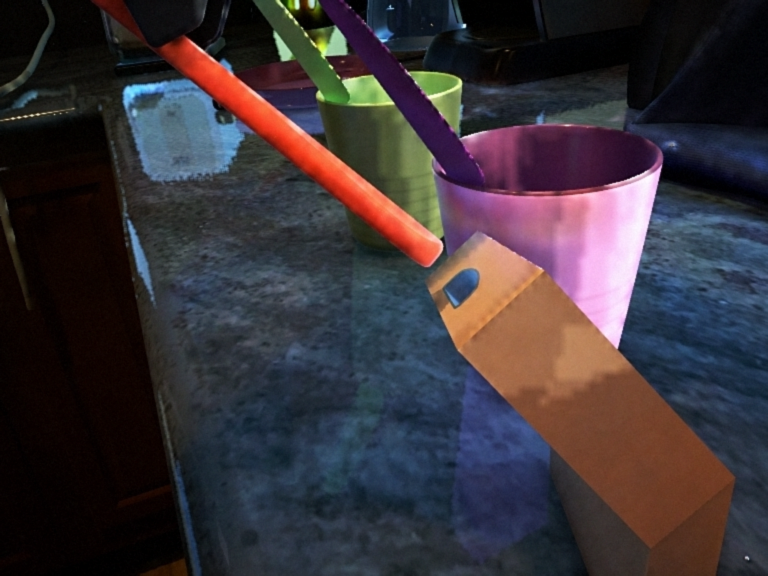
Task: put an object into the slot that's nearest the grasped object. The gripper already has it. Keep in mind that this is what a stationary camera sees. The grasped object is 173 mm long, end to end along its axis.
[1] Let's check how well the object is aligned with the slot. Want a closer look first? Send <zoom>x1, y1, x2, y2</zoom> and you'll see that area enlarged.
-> <zoom>140, 10, 550, 420</zoom>
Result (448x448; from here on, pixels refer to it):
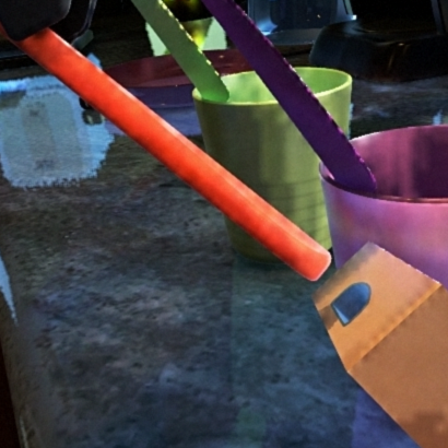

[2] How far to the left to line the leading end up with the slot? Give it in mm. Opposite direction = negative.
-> 0

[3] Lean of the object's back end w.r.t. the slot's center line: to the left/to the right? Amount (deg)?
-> left, 8 degrees
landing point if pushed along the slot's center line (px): (352, 299)
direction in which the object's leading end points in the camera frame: [0.78, 0.61, 0.12]
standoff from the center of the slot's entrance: 9 mm
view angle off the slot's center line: 77 degrees
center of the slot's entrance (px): (352, 299)
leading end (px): (324, 269)
